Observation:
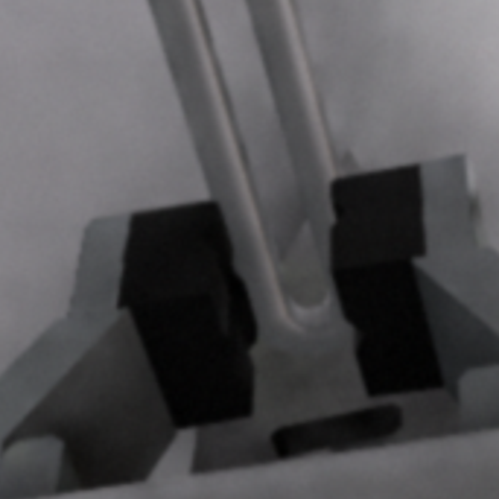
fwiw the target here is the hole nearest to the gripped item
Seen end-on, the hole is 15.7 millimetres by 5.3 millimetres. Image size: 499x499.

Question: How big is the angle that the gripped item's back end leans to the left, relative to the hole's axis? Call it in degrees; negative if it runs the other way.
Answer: -3

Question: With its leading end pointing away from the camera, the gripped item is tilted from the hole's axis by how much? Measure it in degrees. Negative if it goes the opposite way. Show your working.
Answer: Leading end at (324, 346)
30 mm back along its center line: (261, 132)
If it were straight, that would be at (243, 124)
The difference has a component of 12.1 px nearer to the camera
At about 4.28 px/mm, that's 12.1 / 4.28 = 2.8 mm
Its back end leans asin(2.8 / 30) = 5° that way, so its leading end points further from the camera
=> +5

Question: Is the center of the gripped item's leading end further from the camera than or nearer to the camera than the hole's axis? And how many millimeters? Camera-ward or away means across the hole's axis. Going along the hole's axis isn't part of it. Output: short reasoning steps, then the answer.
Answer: Leading end at (324, 346), hole at (335, 430)
Gap along the axis ≈ 7.9 mm
Pushed straight in, it lands at (344, 400)
Its miss has a component of 25.1 px further from the camera
Scale that way ≈ 5.42 px/mm
Offset = 25.1 / 5.42 = 4.6 mm
=> 4.6 mm further

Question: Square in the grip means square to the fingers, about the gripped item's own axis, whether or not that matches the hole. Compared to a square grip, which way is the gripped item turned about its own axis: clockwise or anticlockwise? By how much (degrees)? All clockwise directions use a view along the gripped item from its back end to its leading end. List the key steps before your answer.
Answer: Across its leading end, its midline runs from (290, 356) to (359, 337)
Square in the fingers, that would run from (289, 352) to (360, 341)
So it's rolled about 10° anticlockwise
=> 10 degrees anticlockwise

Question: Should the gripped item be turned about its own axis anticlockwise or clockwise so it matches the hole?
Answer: clockwise

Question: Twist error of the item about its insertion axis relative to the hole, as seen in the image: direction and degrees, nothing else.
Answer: counterclockwise 10°
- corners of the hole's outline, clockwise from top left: (270, 429), (401, 401), (402, 432), (267, 460)
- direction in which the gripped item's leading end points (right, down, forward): [0.22, 0.84, 0.49]
